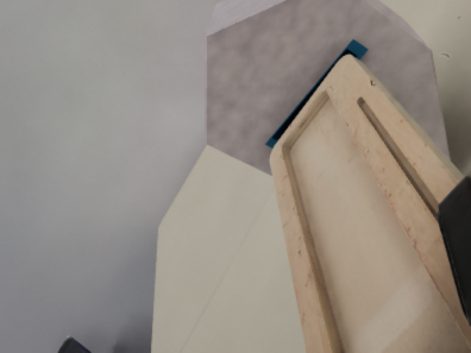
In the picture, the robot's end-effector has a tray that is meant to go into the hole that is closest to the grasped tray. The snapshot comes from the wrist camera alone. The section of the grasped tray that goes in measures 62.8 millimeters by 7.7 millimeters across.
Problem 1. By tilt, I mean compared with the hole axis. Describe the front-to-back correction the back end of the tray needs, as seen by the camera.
Leaning away from the camera
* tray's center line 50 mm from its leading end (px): [343, 178]
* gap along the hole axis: 15.7 mm
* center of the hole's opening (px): [313, 99]
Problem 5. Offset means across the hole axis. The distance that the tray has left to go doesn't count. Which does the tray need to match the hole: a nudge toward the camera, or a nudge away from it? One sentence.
It needs a nudge away from the camera.
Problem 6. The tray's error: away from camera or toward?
Toward the camera.
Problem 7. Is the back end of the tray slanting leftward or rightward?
It slants rightward.
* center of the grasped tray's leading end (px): [312, 107]
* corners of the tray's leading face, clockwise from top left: [342, 54], [355, 62], [283, 156], [270, 149]
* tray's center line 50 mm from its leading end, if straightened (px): [326, 187]
